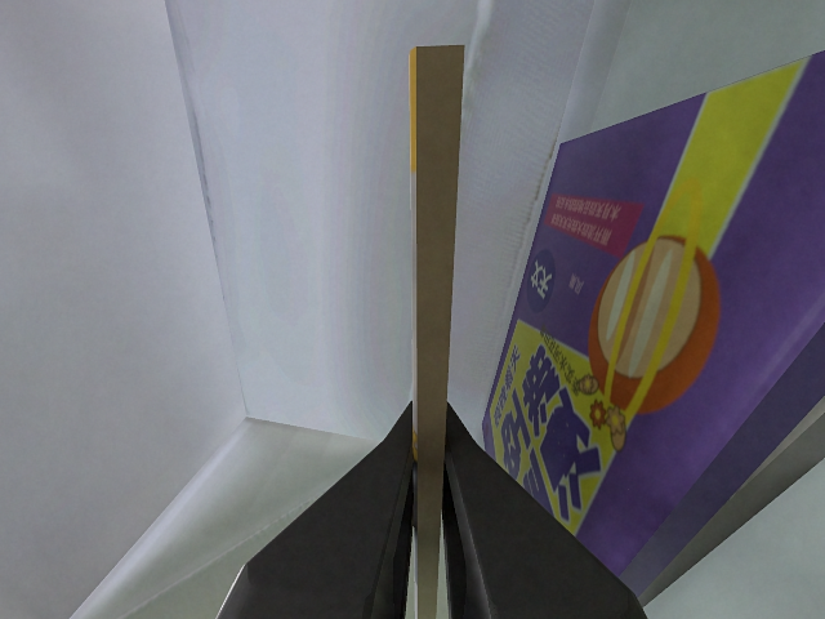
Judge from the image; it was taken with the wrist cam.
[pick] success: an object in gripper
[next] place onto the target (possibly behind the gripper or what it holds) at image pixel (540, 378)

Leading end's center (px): (436, 369)
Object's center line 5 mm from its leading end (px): (426, 368)
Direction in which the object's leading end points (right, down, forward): [1.00, 0.02, -0.06]
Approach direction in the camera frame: [0.99, 0.14, -0.07]
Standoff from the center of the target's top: 48.8 mm
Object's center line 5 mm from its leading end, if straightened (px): (427, 367)
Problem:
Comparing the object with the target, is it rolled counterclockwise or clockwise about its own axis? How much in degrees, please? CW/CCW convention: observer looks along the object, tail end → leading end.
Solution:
Counterclockwise, 1 degree
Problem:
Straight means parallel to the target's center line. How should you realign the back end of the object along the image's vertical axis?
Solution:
Tilt it up
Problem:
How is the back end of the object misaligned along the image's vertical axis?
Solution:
Tilted down
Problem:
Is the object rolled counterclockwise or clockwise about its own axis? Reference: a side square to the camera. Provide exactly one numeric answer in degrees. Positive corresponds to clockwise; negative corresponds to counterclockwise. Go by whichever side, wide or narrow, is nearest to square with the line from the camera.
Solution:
35
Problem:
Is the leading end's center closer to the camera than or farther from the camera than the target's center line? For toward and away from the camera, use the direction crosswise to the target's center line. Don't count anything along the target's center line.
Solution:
Farther
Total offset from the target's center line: 12.9 mm
